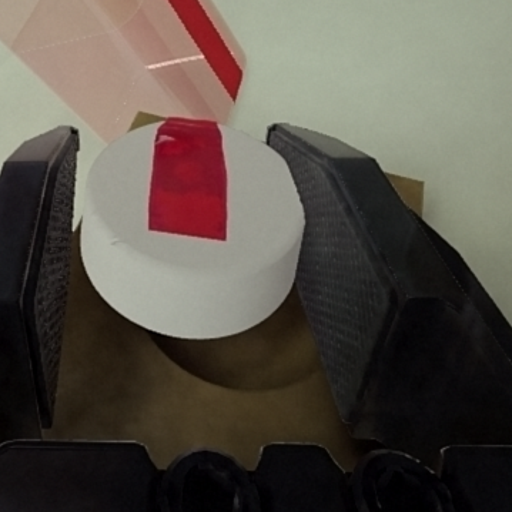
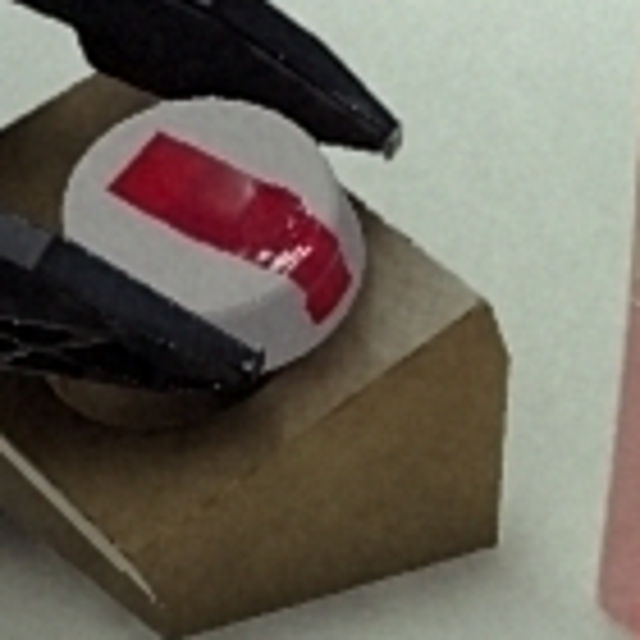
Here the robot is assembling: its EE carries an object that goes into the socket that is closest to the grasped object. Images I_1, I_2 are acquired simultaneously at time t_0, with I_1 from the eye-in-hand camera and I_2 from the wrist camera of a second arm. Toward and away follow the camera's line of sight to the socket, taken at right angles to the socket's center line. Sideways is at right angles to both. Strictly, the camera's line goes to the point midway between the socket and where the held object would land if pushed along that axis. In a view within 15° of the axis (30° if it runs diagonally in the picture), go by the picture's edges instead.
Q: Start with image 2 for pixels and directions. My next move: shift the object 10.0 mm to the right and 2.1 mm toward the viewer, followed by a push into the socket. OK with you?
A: Not yet. That move goes the wrong way. Swing the object's back end 12° away from the viewer, pivoting on its leading end. Move the object 10.0 mm to the left and 2.1 mm toward the viewer. Then guide it straight in.
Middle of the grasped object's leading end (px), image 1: (187, 238)
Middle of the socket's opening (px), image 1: (239, 269)
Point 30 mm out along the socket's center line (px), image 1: (251, 176)
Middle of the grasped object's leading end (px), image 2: (226, 261)
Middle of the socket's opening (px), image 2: (178, 318)
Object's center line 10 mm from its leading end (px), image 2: (209, 222)
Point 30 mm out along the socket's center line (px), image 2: (94, 170)
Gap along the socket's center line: 4.4 mm
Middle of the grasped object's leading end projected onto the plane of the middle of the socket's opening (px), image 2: (236, 281)
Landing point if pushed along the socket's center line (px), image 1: (188, 249)
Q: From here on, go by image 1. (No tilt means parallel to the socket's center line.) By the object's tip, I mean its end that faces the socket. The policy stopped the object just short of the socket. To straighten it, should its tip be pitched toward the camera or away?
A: Its tip should be pitched away from the camera.
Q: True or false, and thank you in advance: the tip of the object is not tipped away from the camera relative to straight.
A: True
